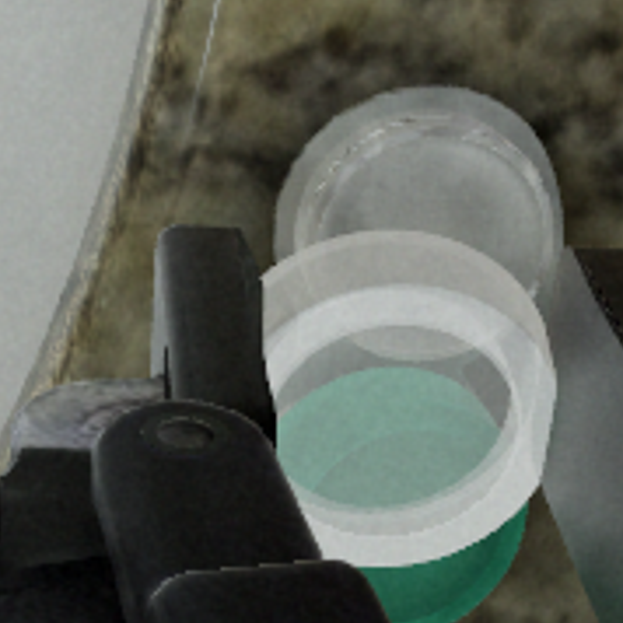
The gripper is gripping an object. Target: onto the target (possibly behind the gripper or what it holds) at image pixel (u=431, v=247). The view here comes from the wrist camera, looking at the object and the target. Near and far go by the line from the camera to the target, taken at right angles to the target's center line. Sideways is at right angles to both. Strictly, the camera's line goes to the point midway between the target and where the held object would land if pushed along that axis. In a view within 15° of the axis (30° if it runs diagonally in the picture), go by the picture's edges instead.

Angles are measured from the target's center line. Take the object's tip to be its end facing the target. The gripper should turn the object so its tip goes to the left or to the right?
So the tip goes to the left.
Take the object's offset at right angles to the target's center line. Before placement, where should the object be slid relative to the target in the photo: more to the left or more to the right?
It should be slid more to the right.
